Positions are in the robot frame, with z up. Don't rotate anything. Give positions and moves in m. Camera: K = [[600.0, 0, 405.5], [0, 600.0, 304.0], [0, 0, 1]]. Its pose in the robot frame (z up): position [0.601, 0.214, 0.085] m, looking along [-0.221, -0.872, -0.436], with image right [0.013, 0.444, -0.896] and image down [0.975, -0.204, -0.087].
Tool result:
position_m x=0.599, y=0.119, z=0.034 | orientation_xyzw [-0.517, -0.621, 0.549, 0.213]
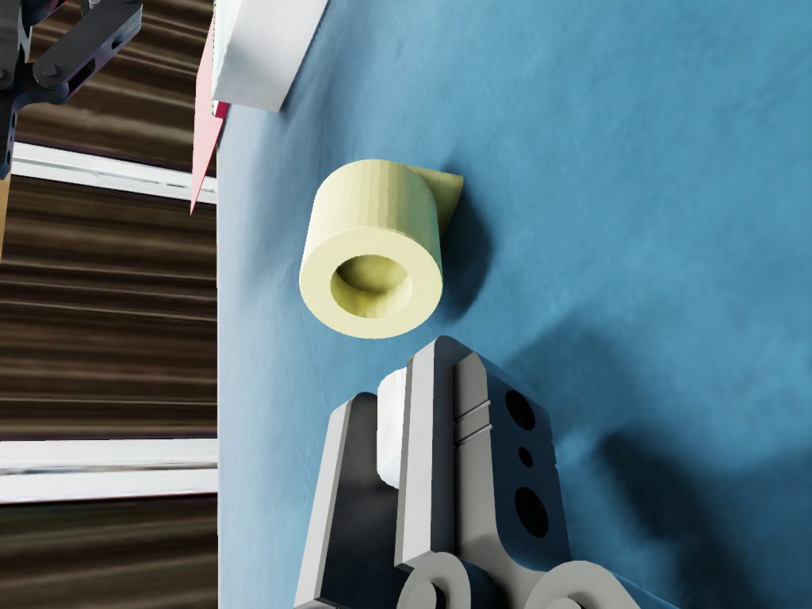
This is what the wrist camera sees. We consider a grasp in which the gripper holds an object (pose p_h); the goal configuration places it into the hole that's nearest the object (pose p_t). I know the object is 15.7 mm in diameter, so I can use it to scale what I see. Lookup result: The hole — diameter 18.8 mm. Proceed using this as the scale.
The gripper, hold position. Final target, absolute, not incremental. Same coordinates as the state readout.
x=0.599, y=0.119, z=0.034

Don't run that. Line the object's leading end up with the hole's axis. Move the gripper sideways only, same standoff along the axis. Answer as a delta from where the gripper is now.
x=0.002, y=-0.006, z=0.008
